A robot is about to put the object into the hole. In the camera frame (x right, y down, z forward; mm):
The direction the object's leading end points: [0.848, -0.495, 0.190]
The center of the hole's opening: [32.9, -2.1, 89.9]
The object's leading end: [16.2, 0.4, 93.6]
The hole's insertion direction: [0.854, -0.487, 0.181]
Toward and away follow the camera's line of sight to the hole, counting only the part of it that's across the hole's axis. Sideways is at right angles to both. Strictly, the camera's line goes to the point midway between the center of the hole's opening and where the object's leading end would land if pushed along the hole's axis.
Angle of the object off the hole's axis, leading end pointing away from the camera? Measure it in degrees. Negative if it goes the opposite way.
0
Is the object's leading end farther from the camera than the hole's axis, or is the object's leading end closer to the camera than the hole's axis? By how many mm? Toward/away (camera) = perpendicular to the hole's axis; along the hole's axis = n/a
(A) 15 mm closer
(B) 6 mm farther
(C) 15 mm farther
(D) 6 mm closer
B
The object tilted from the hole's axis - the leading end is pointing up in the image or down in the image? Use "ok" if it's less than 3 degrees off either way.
ok
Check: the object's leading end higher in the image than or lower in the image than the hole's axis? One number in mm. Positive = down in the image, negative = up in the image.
-7
